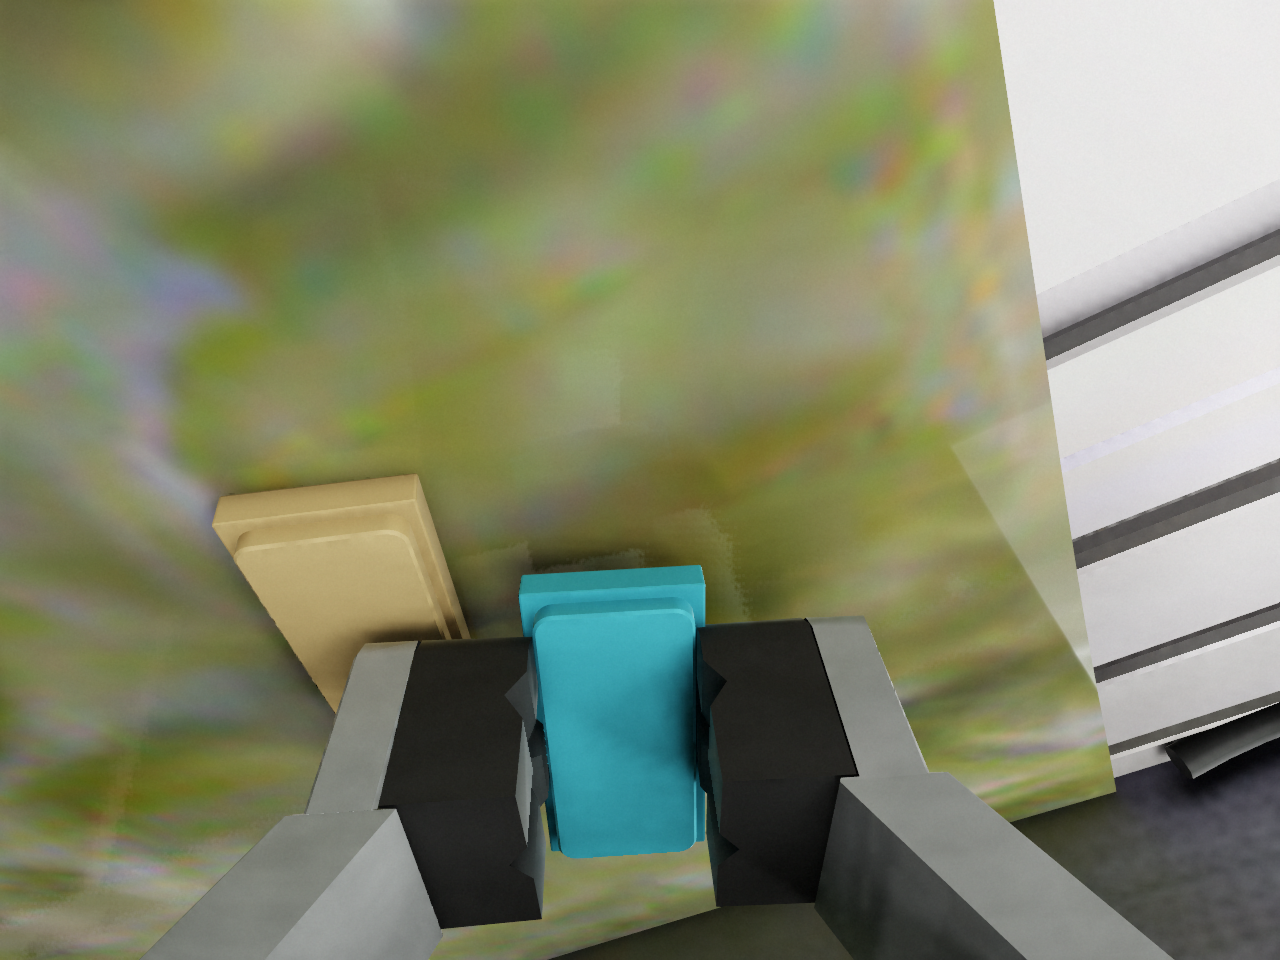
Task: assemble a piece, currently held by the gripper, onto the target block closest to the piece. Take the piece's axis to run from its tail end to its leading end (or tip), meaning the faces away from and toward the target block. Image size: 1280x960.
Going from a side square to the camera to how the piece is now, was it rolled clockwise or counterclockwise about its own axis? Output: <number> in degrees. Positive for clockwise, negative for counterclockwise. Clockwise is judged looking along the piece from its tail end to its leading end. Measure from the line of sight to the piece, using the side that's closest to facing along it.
-1.2
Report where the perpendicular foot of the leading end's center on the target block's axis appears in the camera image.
[384, 744]
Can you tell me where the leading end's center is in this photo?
[620, 706]
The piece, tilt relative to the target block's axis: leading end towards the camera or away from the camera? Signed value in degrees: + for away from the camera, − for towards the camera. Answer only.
20.4
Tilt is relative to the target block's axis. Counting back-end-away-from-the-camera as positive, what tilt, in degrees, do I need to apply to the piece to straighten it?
20.4 degrees
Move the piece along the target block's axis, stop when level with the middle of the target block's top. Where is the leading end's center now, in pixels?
[611, 647]
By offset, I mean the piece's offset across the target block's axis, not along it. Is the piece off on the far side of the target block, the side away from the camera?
No
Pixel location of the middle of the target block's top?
[388, 681]
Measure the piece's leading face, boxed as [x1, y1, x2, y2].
[521, 563, 701, 826]
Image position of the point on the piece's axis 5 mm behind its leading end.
[621, 745]
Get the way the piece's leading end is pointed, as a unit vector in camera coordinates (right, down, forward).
[-0.05, -0.45, 0.89]
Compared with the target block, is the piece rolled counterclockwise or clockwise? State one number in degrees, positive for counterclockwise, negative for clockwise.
-0.7
